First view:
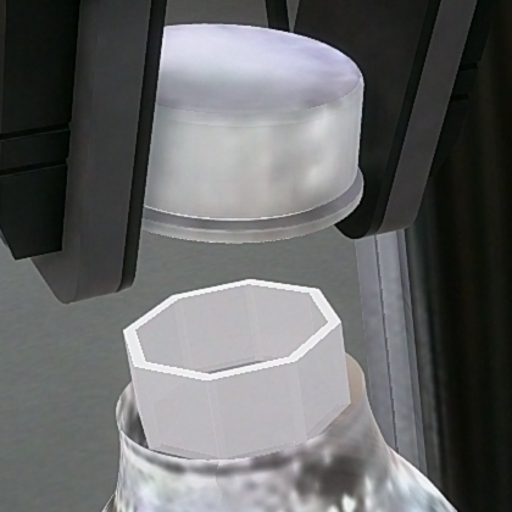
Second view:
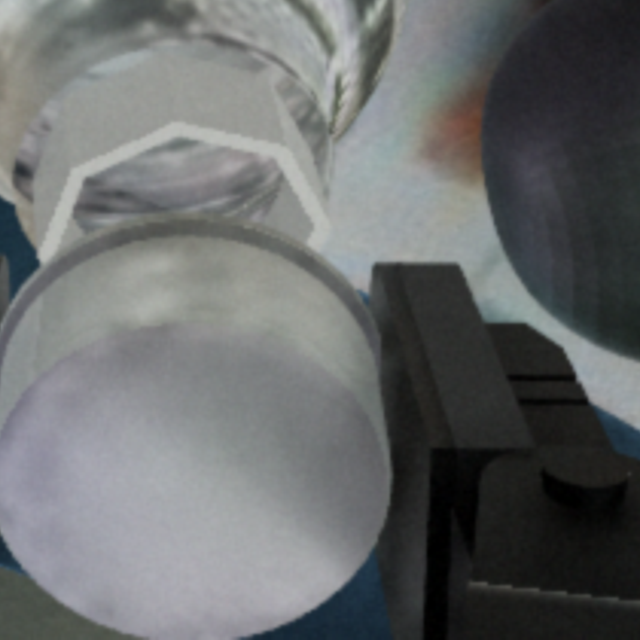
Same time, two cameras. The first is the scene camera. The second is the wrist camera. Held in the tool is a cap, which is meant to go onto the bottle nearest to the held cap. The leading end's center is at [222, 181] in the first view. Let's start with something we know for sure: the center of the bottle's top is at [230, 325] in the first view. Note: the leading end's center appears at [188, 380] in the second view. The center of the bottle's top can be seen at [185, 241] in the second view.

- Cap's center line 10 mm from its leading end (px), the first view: [226, 97]
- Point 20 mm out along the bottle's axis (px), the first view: [204, 164]
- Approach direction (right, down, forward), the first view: [0.13, 0.92, 0.37]
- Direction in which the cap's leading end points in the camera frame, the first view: [-0.06, 0.90, 0.43]
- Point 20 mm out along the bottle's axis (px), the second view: [214, 402]
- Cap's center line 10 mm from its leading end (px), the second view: [187, 458]
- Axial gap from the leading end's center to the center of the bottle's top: 17.4 mm
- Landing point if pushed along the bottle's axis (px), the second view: [164, 242]
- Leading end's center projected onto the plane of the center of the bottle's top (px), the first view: [243, 320]
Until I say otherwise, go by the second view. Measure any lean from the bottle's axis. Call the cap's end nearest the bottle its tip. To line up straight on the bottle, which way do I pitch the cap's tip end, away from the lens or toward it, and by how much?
Toward the lens, 10°
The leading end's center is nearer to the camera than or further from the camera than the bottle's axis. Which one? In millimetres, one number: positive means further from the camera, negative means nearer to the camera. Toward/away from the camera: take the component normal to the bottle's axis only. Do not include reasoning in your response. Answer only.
-0.3
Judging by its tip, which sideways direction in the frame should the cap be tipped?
Left
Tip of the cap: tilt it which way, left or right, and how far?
6° to the left
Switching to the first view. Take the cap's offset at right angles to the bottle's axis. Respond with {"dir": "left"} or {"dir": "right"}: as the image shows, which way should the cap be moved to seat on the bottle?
{"dir": "left"}
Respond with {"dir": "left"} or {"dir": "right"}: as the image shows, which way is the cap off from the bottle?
{"dir": "right"}
